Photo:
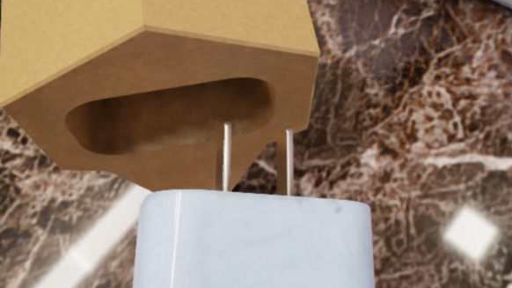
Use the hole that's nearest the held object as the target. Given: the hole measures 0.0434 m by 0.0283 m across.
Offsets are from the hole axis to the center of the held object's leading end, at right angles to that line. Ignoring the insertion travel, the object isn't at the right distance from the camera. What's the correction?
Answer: Move it farther from the camera.

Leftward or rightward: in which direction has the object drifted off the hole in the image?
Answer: Rightward

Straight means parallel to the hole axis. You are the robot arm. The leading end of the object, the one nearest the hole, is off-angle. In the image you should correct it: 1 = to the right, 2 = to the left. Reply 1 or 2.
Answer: 2

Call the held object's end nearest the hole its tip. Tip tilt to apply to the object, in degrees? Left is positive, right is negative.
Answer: +11°

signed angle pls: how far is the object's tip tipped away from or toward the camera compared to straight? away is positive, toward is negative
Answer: -7°

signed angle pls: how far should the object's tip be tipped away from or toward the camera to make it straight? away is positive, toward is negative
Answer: +7°
